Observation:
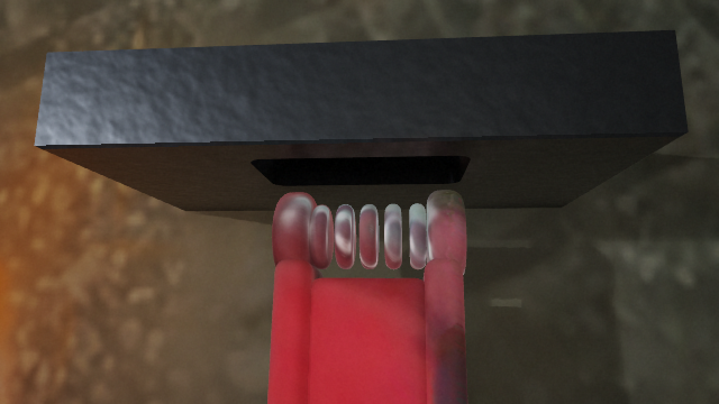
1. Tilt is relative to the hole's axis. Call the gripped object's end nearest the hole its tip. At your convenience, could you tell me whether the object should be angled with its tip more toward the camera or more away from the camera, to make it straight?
Toward
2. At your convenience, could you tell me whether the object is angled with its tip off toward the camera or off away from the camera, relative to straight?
Away
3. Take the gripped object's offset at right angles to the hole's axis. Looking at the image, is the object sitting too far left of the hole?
No
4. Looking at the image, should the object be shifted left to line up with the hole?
Yes
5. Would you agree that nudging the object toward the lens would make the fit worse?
No
